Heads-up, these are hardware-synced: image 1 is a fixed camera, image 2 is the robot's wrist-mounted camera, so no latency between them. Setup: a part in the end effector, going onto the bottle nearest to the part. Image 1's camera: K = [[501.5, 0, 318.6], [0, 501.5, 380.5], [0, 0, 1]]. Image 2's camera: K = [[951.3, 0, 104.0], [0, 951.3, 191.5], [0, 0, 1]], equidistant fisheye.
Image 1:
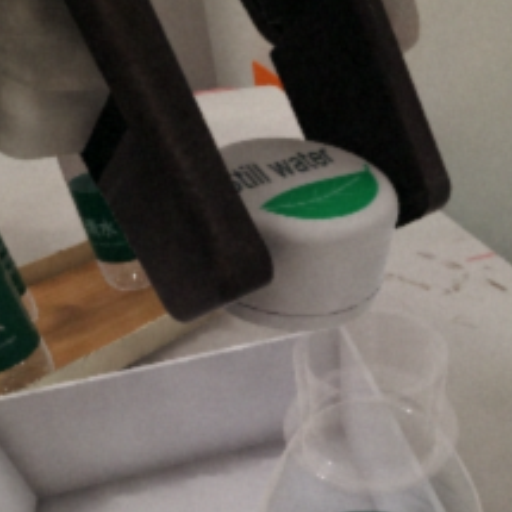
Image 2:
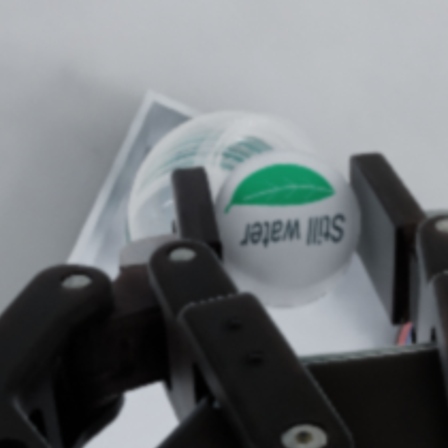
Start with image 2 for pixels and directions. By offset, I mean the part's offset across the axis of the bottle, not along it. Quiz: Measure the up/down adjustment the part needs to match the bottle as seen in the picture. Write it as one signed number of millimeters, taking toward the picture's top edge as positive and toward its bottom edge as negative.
+18.4 mm

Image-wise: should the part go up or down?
Up

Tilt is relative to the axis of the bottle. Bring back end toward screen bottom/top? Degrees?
Toward screen bottom, 12°

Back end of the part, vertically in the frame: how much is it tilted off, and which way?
12°, up

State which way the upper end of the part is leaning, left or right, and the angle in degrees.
Left, 5 degrees

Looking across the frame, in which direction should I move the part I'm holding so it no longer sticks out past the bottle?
To the left.

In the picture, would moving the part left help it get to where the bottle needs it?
Yes
